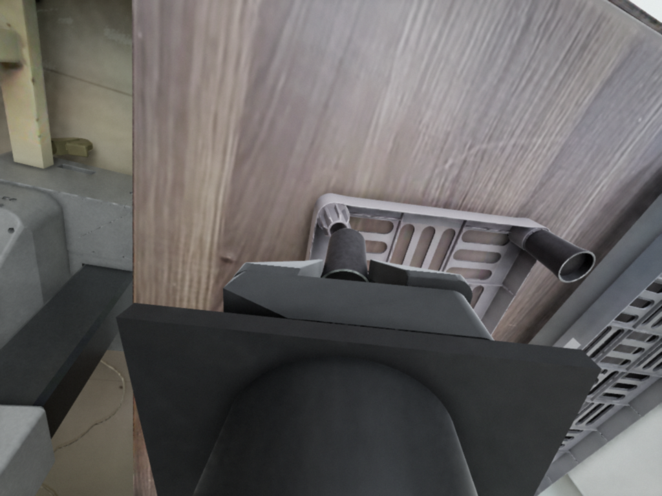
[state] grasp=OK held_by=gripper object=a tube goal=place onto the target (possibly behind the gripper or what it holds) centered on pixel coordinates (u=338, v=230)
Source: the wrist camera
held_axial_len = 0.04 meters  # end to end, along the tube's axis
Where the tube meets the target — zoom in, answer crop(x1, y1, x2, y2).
crop(310, 190, 410, 290)
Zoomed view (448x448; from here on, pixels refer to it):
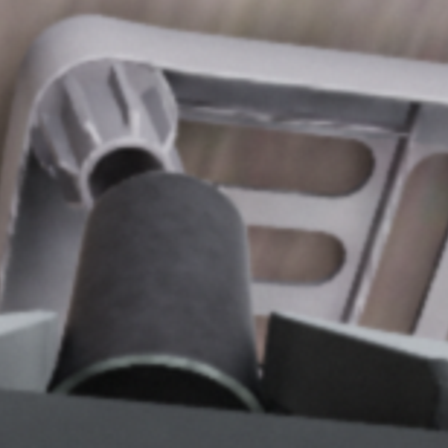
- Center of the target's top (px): (127, 183)
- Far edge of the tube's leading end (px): (189, 291)
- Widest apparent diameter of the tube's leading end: 162 px
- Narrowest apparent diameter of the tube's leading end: 126 px
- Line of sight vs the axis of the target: 29°
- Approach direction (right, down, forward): [-0.14, -0.51, 0.85]
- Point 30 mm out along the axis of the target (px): (167, 291)
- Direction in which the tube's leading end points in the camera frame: [0.08, -0.63, 0.77]
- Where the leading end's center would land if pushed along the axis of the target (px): (151, 196)

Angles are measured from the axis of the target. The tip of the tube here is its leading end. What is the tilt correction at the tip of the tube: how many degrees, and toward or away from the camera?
4° away from the camera

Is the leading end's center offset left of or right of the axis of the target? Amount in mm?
2.6 mm right

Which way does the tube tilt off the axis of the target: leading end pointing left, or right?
Right

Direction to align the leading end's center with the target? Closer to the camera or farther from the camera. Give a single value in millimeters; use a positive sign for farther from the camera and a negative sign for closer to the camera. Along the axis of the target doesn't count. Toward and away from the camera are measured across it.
-3.4
